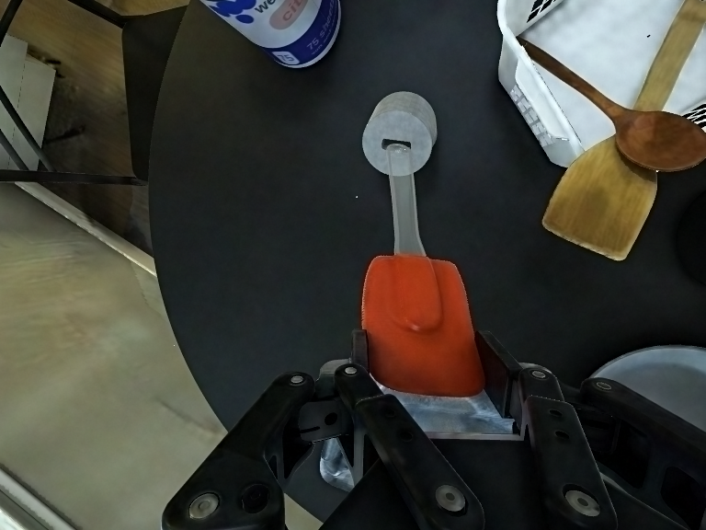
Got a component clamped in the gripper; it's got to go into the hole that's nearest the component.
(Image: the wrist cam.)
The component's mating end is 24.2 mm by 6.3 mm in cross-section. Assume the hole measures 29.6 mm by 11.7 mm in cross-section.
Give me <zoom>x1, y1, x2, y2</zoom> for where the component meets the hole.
<zoom>340, 120, 440, 220</zoom>
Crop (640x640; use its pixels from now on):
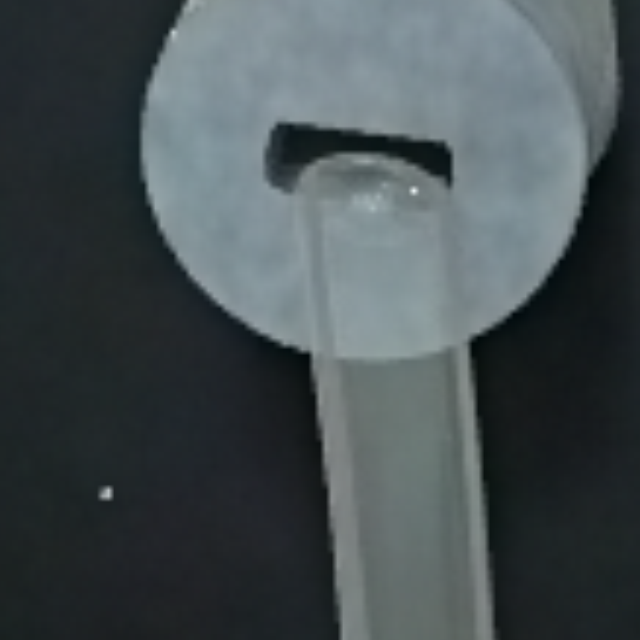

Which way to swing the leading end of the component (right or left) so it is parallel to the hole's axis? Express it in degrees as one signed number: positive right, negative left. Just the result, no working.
11

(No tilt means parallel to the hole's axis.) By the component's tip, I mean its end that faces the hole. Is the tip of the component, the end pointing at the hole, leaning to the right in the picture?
No

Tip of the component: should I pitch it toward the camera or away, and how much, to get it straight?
Toward, 8°

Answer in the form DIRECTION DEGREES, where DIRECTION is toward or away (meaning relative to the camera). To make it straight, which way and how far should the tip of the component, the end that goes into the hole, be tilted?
toward 8

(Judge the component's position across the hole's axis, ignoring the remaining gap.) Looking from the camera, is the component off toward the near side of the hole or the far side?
Near side

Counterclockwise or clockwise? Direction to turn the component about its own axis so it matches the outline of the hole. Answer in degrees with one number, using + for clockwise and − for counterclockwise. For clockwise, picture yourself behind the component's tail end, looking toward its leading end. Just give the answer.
-3

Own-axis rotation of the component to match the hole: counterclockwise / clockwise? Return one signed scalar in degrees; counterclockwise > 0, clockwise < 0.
3

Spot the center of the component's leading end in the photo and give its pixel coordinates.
[365, 165]

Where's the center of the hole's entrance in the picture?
[357, 167]

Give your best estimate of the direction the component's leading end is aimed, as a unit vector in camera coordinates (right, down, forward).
[0.04, -0.69, 0.73]

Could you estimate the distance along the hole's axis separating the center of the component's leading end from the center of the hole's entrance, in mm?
3.1 mm

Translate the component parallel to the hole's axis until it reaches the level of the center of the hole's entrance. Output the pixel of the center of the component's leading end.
[368, 155]
